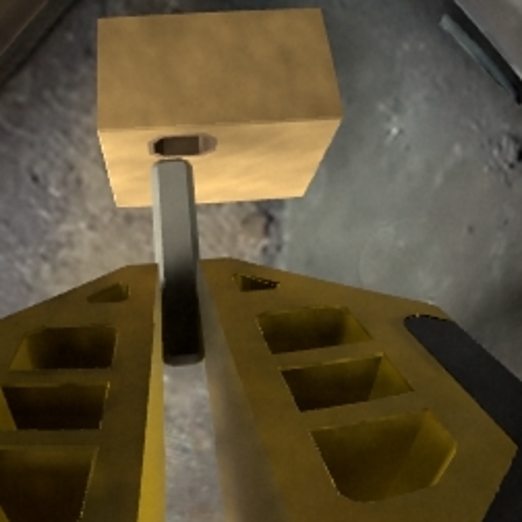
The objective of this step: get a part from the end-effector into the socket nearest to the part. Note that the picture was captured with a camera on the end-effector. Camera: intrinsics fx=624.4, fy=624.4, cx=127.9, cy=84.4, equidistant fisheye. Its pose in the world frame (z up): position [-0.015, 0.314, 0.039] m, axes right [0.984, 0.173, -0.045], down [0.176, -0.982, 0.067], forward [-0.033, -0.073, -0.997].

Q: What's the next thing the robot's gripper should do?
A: Move the part 2.2 mm right and 3.5 mm to the far side. Then slide it straight in.

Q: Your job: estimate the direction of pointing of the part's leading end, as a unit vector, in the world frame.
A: [-0.20, 0.78, -0.59]

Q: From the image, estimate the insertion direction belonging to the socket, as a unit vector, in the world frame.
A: [-0.19, 0.80, -0.56]

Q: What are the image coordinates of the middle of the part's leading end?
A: (170, 161)

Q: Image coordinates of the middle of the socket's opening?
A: (182, 146)

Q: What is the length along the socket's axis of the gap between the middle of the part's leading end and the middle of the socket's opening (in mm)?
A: 4.4 mm

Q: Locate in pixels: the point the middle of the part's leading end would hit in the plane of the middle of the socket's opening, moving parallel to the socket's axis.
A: (169, 138)

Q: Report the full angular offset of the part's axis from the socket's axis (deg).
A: 2 deg
